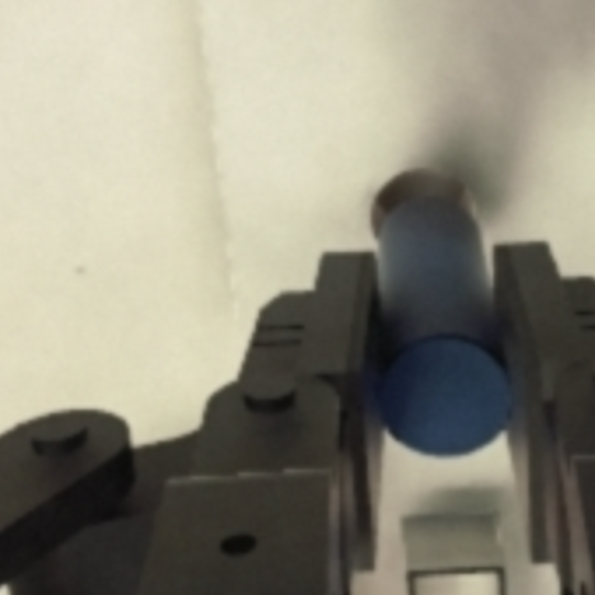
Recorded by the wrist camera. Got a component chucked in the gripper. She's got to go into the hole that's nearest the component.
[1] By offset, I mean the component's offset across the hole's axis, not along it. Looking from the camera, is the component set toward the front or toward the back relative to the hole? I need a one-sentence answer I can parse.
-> It is set toward the back.
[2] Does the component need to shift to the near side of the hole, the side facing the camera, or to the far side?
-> near
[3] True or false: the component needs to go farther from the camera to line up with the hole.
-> False
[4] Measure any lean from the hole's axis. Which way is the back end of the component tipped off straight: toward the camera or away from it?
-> The back end is tipped toward the camera.
